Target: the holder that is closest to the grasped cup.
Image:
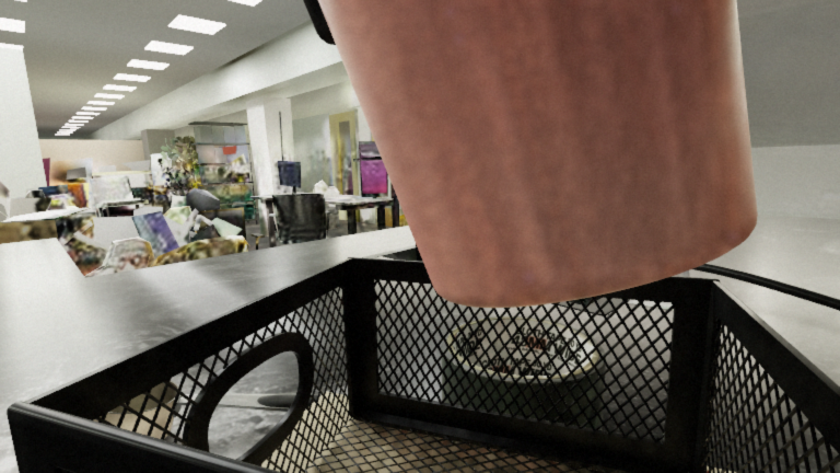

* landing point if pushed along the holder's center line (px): [574, 323]
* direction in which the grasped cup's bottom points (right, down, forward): [0.28, 0.96, 0.06]
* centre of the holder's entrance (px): [471, 324]
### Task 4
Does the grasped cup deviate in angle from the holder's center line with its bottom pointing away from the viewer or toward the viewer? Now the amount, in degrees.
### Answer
3 degrees toward
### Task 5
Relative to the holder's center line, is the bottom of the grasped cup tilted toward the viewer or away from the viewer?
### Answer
toward
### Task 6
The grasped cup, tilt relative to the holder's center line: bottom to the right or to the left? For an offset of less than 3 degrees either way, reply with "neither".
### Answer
right
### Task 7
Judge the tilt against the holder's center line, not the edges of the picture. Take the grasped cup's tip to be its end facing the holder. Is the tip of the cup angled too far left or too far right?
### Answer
Too far right
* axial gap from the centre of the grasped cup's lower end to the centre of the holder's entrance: 12.9 mm
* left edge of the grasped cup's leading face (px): [443, 291]
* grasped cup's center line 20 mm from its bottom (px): [550, 161]
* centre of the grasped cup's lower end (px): [577, 260]
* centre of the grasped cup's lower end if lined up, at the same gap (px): [470, 262]
